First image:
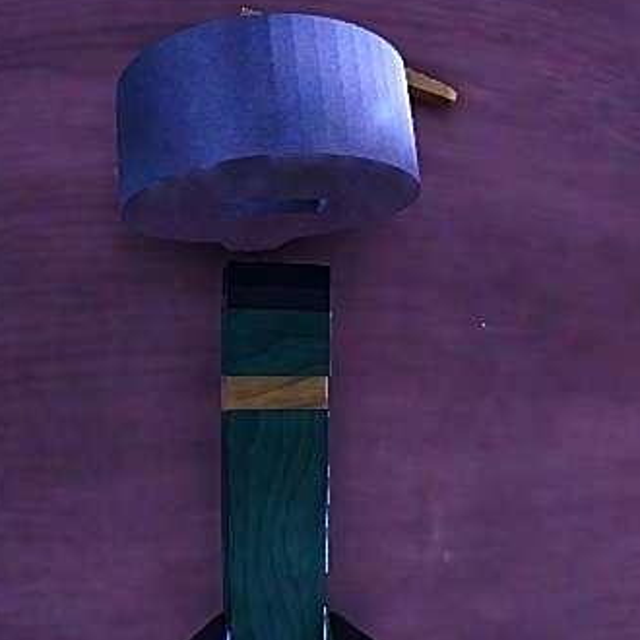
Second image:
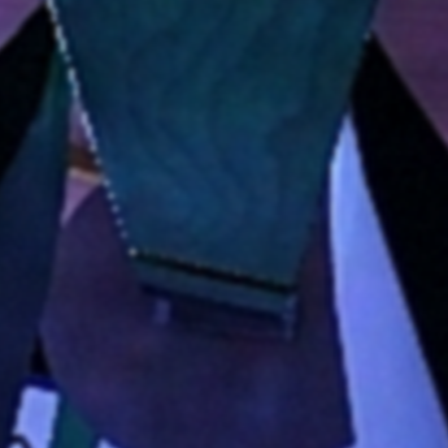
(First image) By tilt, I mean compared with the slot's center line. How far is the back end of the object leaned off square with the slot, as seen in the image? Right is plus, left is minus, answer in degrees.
-6°
